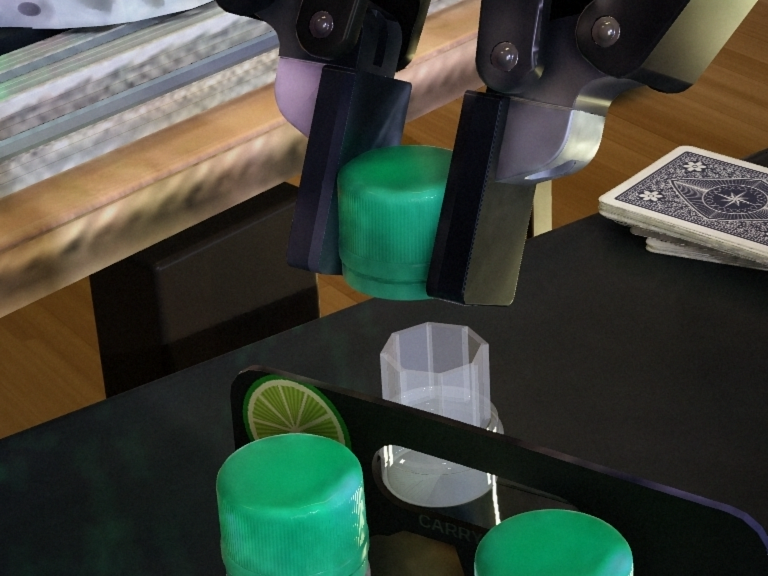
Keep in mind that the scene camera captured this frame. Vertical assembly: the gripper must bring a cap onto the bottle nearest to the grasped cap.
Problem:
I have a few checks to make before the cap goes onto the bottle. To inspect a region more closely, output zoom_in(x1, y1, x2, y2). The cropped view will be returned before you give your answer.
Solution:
zoom_in(190, 80, 600, 490)
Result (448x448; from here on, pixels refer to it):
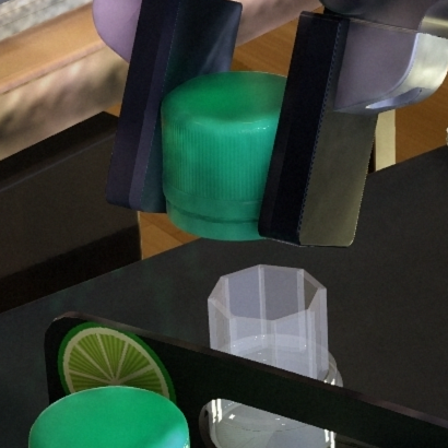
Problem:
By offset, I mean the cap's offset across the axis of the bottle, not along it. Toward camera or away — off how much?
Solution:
7 mm toward the camera.
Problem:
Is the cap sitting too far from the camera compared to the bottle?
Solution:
No
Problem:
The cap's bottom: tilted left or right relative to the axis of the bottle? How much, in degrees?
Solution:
1 deg left
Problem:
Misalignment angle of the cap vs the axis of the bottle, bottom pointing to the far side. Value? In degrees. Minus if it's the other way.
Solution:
-4
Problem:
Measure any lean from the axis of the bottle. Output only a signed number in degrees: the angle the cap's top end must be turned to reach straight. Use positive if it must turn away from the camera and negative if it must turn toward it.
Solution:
-4
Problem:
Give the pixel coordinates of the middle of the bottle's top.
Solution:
(267, 294)
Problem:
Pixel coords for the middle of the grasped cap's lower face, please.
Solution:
(241, 209)
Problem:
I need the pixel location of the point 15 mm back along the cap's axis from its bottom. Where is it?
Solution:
(238, 127)
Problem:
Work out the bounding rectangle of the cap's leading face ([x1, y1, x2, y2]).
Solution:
[167, 179, 315, 241]
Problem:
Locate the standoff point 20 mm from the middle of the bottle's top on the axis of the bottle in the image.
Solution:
(262, 194)
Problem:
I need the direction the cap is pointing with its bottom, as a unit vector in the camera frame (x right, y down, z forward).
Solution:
[0.04, 0.90, 0.43]
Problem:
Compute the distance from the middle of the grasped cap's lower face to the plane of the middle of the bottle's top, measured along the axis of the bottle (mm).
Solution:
21
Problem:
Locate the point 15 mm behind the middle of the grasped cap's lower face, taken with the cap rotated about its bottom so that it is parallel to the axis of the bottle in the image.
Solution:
(237, 130)
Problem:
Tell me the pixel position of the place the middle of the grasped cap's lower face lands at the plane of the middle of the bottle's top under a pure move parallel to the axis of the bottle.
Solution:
(246, 314)
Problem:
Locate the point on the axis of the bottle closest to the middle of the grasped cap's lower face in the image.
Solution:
(262, 190)
